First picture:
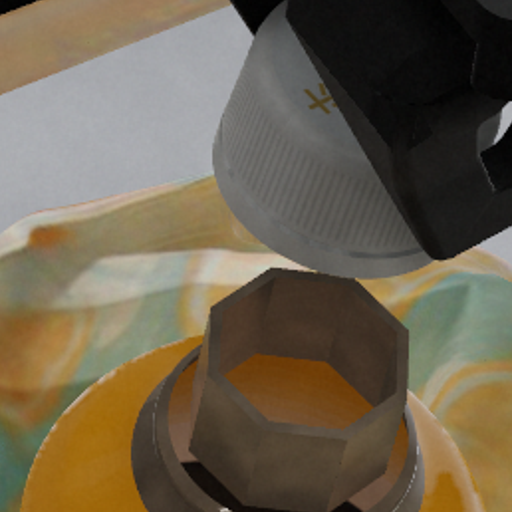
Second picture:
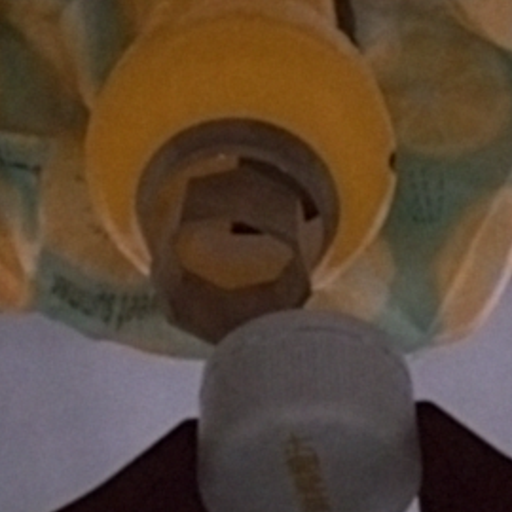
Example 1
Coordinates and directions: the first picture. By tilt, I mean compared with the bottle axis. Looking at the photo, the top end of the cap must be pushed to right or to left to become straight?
left
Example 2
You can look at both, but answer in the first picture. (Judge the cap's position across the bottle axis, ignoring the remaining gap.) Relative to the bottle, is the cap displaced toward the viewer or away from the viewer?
Away from the viewer
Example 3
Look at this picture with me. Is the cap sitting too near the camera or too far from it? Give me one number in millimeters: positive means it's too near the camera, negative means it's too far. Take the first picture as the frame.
-14 mm
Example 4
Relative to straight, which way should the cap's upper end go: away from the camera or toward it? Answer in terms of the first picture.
Its upper end should go toward the camera.
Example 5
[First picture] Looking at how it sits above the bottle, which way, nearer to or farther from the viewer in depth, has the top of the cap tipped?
Away from the viewer
